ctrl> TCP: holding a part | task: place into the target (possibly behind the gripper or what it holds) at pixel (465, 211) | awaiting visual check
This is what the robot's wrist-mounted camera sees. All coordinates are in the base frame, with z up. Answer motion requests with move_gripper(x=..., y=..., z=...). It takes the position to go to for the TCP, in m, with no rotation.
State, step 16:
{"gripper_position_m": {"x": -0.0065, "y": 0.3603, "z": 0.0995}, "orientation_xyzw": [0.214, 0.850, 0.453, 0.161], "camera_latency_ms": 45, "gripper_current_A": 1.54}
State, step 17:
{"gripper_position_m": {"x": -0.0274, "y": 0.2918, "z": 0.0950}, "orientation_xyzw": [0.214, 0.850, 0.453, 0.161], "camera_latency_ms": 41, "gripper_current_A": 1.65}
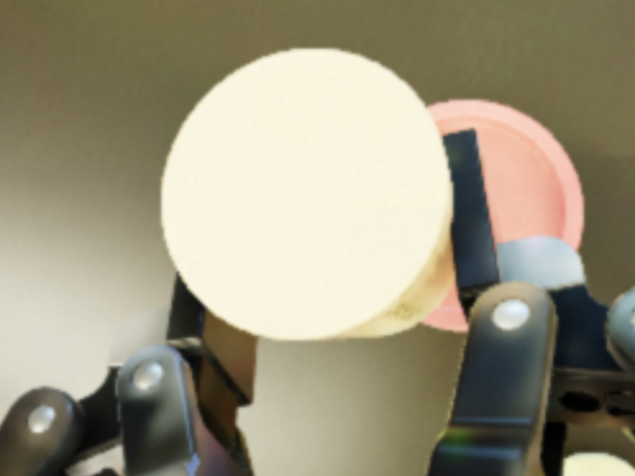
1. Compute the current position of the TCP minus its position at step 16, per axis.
{"x": -0.0209, "y": -0.0685, "z": -0.0045}
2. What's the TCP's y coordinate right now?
0.2918 m
